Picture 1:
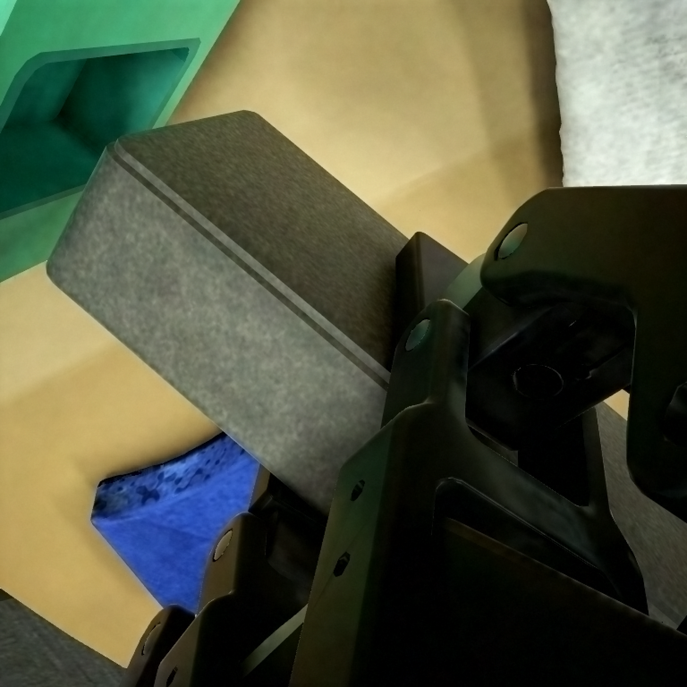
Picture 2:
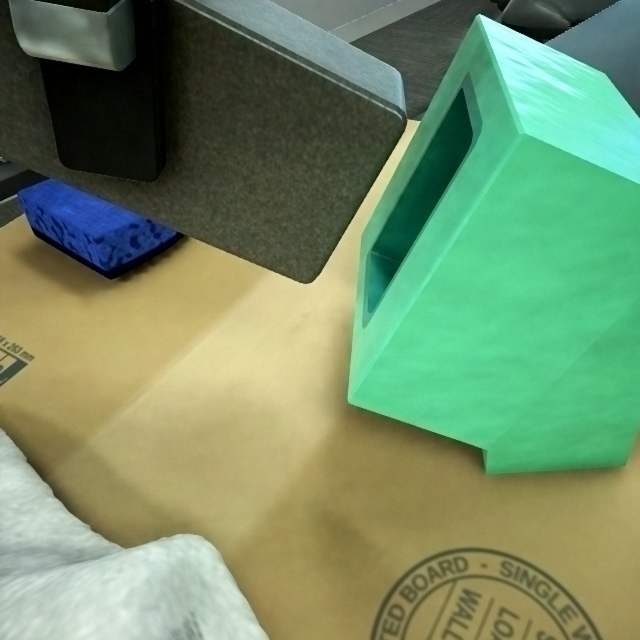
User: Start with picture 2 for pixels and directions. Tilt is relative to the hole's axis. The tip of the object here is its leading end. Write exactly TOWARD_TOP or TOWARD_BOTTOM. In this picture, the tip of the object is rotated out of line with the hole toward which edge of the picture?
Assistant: TOWARD_BOTTOM

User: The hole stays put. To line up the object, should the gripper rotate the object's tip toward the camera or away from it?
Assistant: Rotate the tip 3.4° toward the camera.

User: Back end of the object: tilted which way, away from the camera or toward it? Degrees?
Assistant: Toward the camera, 3.4°
